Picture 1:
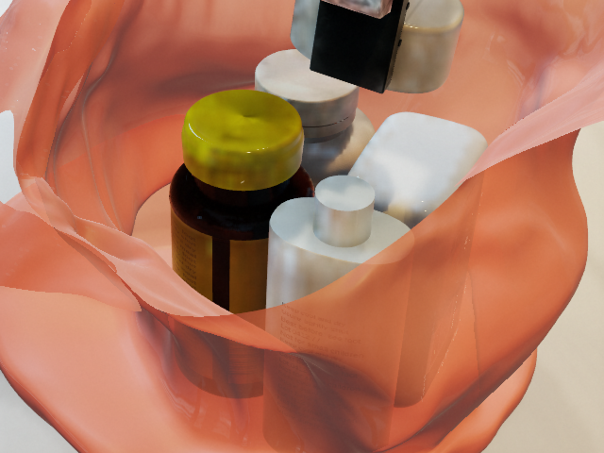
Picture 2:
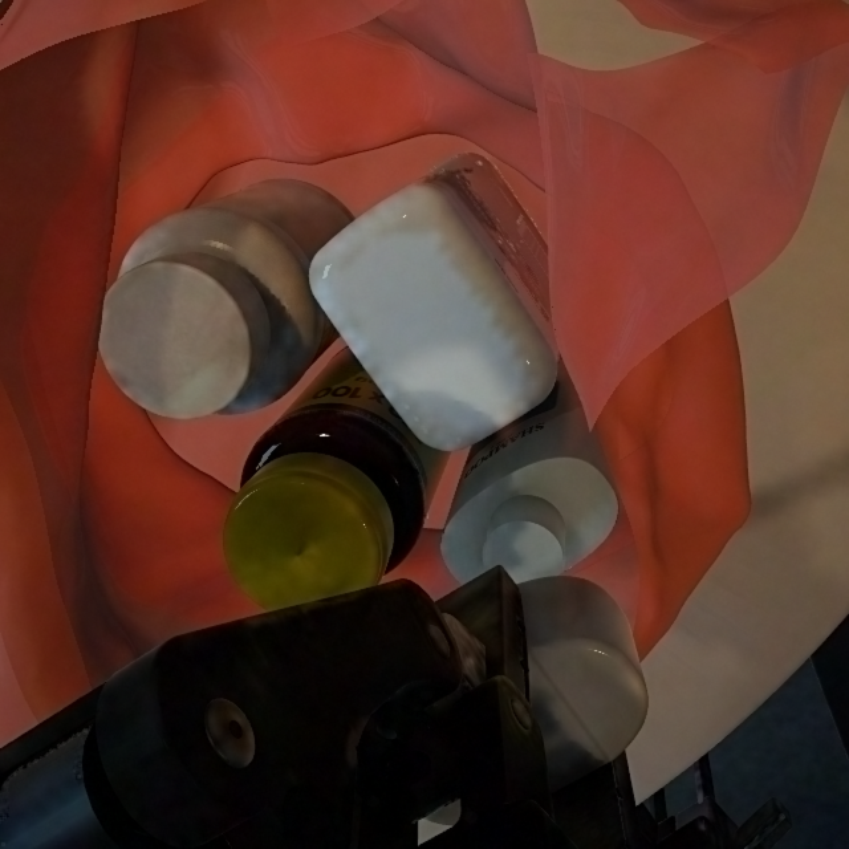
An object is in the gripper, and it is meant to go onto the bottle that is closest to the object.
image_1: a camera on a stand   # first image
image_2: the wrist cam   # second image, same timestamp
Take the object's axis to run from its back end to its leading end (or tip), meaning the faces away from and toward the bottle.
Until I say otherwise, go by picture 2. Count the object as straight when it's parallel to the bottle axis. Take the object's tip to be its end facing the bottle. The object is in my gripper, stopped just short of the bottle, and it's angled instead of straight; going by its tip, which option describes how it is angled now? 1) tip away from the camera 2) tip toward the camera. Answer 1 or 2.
1

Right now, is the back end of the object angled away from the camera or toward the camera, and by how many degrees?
Toward the camera, 2 degrees

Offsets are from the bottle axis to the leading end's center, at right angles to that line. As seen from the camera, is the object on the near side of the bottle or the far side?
near

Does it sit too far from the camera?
No.

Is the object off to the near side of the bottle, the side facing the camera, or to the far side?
near

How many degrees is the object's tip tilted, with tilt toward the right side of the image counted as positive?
-7°

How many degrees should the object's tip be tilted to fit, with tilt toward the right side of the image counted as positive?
7°

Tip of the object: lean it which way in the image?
Right

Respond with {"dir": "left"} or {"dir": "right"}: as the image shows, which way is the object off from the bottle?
{"dir": "right"}

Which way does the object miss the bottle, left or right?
right

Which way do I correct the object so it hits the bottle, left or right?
left
